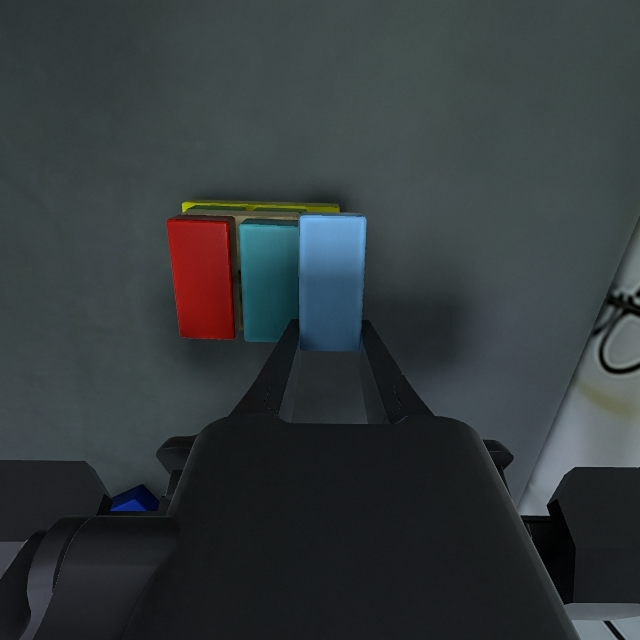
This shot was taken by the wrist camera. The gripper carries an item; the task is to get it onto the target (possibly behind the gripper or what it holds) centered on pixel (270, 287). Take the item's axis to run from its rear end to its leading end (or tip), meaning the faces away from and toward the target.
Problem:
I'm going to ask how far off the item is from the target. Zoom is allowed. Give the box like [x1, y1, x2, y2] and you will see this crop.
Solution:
[190, 40, 520, 370]
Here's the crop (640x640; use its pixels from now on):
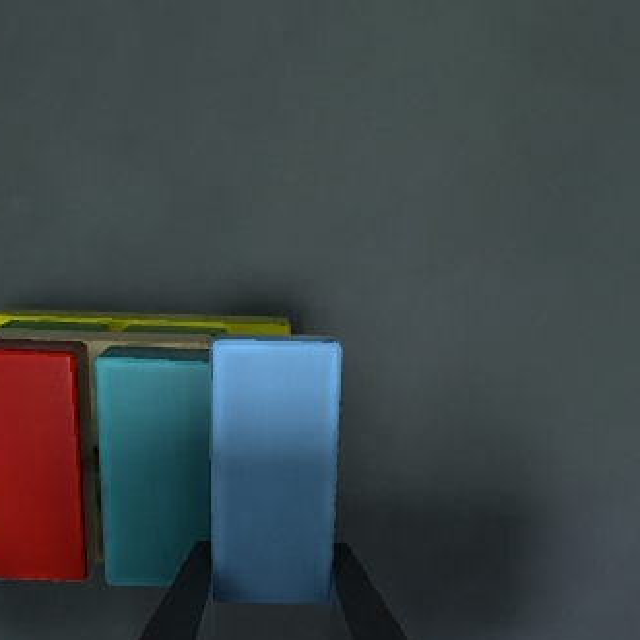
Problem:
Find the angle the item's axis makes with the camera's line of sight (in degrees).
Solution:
13 deg
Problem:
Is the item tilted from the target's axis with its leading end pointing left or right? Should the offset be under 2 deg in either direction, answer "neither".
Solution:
neither
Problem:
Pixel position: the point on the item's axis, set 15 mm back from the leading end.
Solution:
(273, 479)
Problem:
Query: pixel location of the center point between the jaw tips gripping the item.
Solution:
(264, 555)
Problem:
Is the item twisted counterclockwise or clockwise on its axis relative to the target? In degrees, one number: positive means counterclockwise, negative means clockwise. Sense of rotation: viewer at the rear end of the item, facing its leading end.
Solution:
1
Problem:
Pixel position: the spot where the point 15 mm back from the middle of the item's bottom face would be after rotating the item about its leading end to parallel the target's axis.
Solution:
(273, 485)
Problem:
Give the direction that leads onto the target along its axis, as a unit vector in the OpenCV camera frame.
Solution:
[0.00, -0.40, 0.91]
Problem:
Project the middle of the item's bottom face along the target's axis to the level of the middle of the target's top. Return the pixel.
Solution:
(271, 459)
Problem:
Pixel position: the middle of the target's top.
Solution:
(156, 480)
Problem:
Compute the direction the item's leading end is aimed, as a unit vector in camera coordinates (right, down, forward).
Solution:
[0.00, -0.33, 0.94]
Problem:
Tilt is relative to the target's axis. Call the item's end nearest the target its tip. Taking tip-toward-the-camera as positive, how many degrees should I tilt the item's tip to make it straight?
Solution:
4 degrees
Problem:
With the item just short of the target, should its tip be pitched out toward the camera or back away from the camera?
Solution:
Out toward the camera
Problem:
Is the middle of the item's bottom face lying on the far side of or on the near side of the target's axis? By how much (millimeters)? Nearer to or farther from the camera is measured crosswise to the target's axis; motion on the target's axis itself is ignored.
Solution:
near side, 9.8 mm
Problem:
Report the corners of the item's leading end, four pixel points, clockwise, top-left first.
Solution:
(213, 333), (335, 334), (324, 578), (215, 577)
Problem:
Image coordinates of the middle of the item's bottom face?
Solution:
(272, 462)
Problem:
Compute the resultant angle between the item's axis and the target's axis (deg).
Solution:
4 deg
